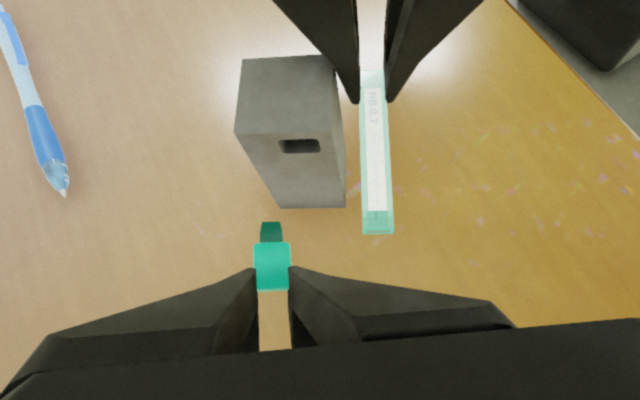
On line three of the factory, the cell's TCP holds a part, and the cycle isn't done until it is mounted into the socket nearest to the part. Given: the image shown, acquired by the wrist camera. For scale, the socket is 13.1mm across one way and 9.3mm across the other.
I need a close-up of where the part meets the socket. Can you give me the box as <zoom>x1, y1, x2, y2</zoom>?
<zoom>130, 80, 390, 340</zoom>
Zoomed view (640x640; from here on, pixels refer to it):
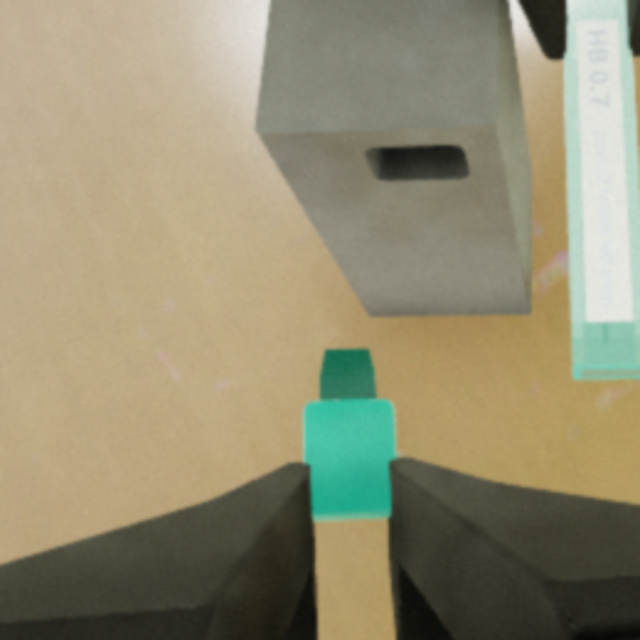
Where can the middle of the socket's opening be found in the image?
(417, 163)
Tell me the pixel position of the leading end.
(346, 351)
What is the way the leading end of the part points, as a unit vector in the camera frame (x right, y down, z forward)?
[-0.07, -0.93, 0.37]
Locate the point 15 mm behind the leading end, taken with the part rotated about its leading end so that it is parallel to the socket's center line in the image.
(337, 477)
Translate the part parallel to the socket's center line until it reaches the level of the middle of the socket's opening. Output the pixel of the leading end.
(362, 149)
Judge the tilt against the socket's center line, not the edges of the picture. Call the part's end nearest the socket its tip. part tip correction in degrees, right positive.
6
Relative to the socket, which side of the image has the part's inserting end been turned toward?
Left
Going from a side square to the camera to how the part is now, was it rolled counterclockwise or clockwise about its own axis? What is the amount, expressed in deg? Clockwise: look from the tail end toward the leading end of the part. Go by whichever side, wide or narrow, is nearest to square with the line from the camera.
clockwise, 1 deg
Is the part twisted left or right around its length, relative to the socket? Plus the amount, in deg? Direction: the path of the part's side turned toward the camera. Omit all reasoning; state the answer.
right, 13 deg
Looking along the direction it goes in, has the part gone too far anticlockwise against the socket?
No
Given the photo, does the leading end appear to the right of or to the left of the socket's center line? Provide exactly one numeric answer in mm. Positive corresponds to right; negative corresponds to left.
-7
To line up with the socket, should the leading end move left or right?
right
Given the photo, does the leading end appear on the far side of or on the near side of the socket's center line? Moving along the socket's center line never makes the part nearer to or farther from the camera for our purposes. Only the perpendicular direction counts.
near side
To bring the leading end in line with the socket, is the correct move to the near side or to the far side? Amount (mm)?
far side, 3 mm
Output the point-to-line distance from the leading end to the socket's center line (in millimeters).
8 mm
